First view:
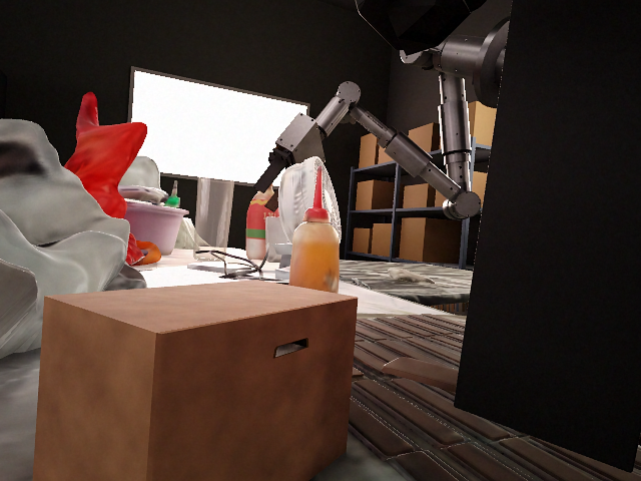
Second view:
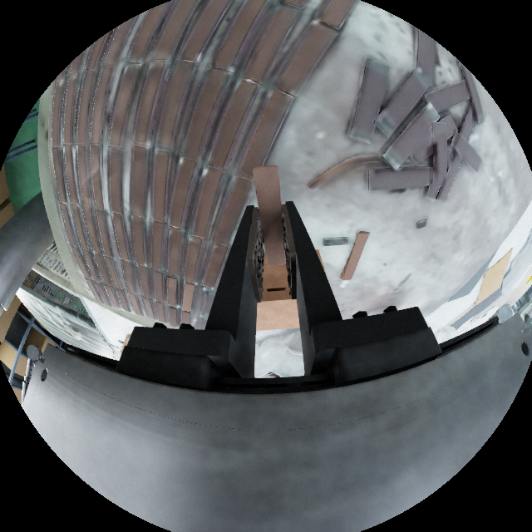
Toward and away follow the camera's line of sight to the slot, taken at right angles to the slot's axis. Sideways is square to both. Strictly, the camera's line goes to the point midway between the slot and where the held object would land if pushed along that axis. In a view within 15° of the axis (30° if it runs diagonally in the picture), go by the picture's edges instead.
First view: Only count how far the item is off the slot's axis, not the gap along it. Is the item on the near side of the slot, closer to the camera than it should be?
Yes

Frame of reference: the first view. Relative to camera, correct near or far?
Far

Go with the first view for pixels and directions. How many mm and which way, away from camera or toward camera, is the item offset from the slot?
3.5 mm toward the camera.

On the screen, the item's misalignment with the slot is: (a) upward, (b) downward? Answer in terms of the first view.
(a) upward
